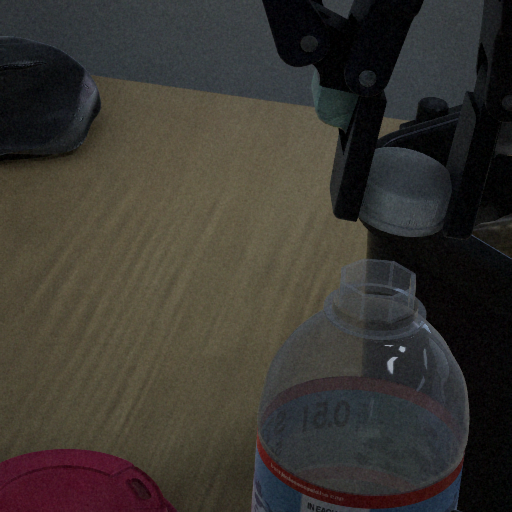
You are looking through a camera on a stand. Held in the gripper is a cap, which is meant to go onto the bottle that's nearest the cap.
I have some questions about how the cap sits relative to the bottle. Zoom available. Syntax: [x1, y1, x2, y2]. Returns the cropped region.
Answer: [280, 90, 510, 320]
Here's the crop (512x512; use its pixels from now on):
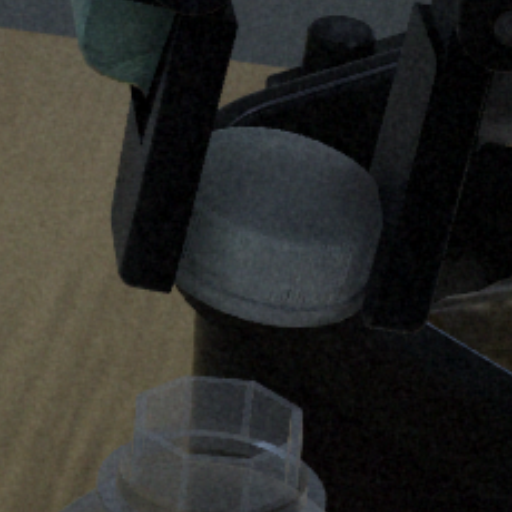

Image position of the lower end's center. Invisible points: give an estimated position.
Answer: (260, 262)

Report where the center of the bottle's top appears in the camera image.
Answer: (219, 418)

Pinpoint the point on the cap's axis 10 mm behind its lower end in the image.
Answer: (279, 198)

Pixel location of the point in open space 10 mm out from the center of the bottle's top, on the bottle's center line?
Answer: (226, 353)

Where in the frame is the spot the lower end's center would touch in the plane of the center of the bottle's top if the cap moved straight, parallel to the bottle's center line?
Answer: (241, 438)

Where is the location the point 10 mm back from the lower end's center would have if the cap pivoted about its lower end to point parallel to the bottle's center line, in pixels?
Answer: (268, 193)

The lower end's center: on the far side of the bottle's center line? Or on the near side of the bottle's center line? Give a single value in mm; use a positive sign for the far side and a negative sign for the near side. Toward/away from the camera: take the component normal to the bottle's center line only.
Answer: -4.5

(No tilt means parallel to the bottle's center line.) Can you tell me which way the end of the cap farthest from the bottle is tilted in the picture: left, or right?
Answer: Right

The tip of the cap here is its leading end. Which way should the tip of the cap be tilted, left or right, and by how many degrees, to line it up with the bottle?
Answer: Right, 8 degrees

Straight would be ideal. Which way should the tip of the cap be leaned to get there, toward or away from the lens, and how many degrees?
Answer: Toward the lens, 4°
